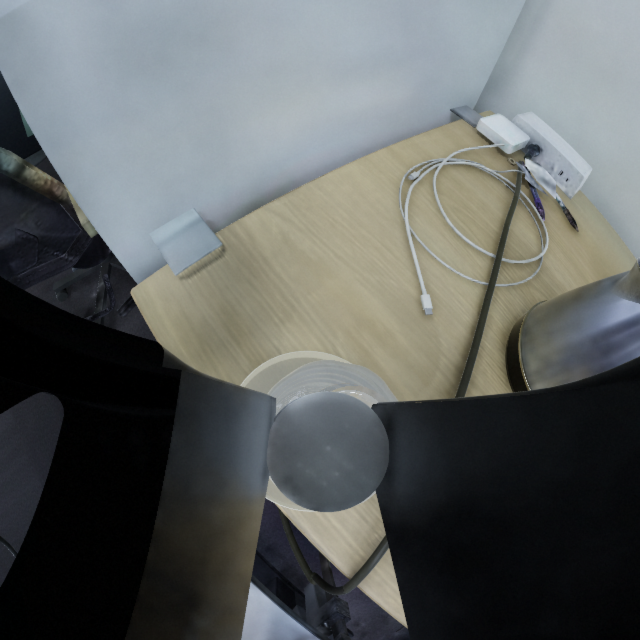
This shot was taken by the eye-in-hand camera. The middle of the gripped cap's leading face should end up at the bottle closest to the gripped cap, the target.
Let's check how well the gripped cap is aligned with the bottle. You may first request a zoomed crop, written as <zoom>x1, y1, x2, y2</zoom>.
<zoom>140, 280, 420, 560</zoom>
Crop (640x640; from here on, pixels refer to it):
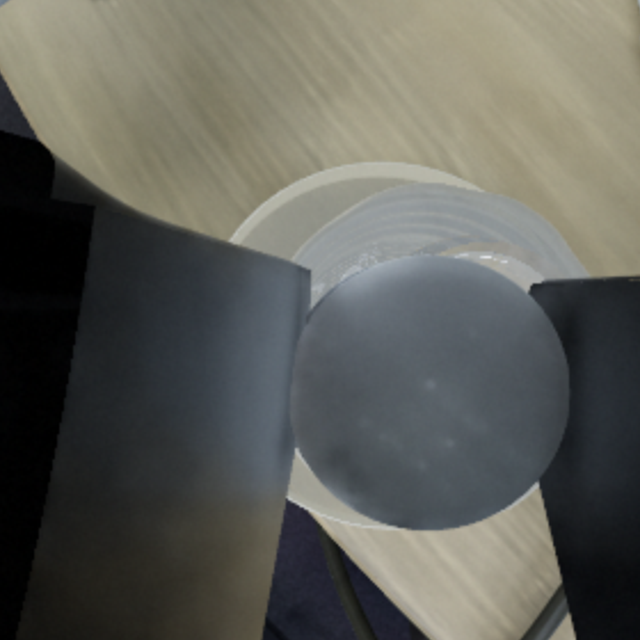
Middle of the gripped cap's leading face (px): (419, 389)
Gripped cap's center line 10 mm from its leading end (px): (430, 393)
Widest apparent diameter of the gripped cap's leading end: 266 px
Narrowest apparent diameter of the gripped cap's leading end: 259 px
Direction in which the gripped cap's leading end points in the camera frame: [-0.09, 0.36, 0.93]
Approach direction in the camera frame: [-0.10, 0.36, 0.93]

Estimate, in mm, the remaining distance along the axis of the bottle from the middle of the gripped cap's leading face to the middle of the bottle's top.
Can't tell exactly from nearly end-on: probably 2 to 13 mm. A side view would help.

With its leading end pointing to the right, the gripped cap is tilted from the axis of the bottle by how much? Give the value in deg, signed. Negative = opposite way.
0

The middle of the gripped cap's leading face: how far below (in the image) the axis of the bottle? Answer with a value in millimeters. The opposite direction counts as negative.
5.3

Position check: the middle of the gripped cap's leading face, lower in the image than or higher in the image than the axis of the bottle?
Lower

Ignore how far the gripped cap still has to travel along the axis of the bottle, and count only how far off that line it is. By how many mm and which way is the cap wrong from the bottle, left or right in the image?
9.5 mm left
